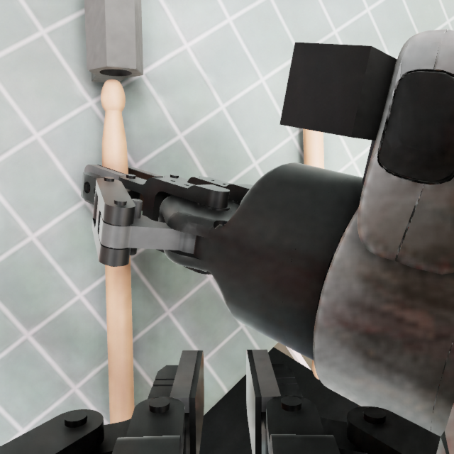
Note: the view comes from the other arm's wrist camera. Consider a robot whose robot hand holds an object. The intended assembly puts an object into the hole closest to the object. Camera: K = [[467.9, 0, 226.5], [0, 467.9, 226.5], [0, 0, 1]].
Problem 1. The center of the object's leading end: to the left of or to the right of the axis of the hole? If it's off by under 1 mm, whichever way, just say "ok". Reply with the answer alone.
Left
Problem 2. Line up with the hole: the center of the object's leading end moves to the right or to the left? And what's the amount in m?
0.0020 m right
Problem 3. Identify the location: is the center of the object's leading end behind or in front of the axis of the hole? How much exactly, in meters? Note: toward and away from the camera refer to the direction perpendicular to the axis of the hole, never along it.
Unclear from this view: somewhere between 0.0030 m in front and 0.0080 m behind. I'd look again from closer, or from another side.
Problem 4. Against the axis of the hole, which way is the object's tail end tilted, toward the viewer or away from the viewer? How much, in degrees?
0°
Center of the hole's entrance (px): (115, 72)
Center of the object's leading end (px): (112, 79)
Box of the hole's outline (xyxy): [99, 69, 132, 76]
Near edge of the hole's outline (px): (115, 69)
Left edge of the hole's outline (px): (99, 72)
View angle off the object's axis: 79°
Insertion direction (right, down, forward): [-0.01, -0.99, -0.10]
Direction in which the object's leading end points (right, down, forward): [0.00, -0.99, -0.11]
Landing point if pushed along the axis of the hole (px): (112, 73)
